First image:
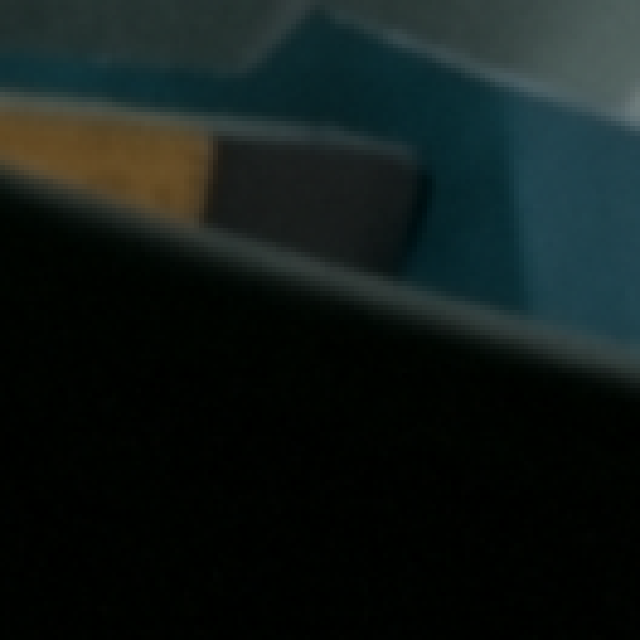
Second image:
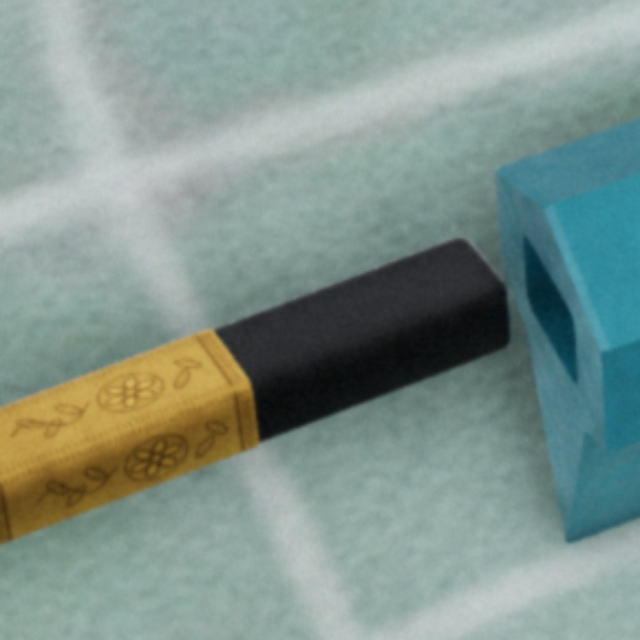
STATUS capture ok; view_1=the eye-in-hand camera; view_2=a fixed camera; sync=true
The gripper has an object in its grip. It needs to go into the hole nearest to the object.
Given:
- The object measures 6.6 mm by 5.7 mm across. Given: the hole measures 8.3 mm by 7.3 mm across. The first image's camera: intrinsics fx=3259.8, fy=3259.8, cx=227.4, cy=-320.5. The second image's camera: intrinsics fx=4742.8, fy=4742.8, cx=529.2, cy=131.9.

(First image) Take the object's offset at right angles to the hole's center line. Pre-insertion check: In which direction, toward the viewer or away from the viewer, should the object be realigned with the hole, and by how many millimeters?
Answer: Away from the viewer, 2.5 mm
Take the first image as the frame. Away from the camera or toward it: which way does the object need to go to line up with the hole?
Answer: away
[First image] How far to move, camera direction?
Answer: 2.5 mm away from the camera.
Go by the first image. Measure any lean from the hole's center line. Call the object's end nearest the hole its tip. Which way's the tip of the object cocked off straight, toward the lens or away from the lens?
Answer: Away
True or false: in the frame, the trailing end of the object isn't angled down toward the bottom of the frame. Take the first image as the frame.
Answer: False
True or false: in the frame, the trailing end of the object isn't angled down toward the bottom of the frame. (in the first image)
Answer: False
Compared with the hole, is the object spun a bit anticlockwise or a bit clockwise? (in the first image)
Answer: anticlockwise
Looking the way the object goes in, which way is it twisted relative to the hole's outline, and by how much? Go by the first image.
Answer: Counterclockwise, 8°
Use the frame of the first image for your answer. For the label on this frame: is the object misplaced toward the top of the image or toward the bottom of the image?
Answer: Top
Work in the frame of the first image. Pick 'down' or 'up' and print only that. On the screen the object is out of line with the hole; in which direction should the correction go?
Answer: down
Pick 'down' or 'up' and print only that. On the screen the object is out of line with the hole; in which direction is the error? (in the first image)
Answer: up
